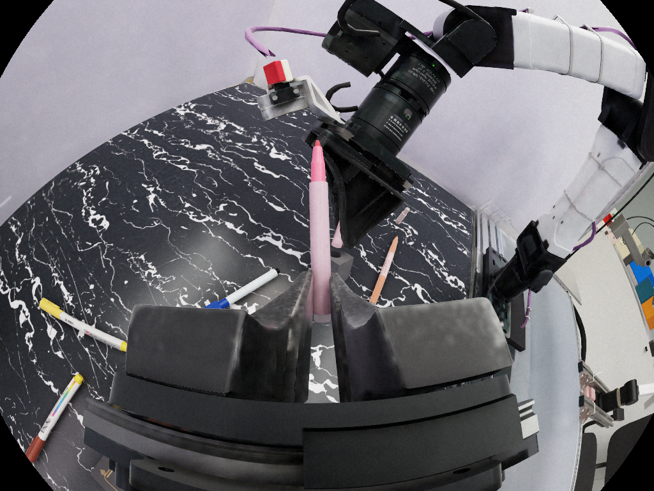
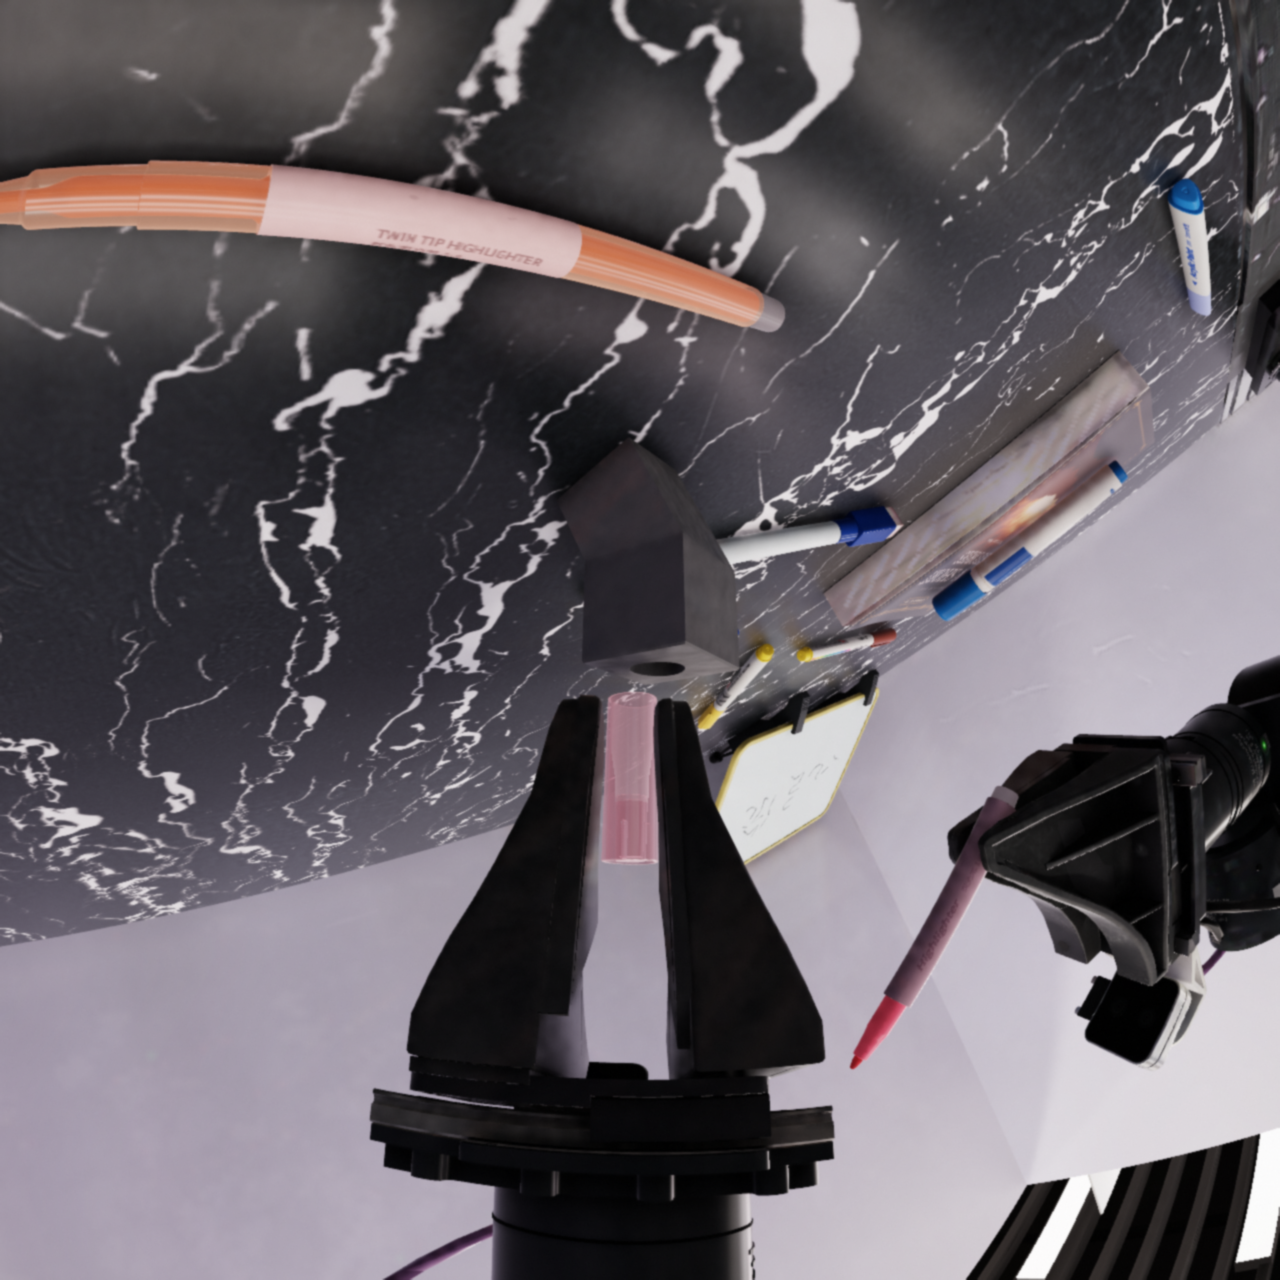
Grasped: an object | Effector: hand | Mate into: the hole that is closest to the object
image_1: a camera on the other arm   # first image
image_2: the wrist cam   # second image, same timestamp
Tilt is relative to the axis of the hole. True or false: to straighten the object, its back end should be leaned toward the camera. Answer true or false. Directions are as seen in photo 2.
false
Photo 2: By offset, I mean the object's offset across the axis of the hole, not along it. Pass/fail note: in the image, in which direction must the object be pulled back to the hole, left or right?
Right
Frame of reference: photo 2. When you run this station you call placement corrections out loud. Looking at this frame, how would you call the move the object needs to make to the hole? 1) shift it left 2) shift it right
2
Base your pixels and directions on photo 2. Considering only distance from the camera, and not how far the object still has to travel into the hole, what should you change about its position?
Move it farther from the camera
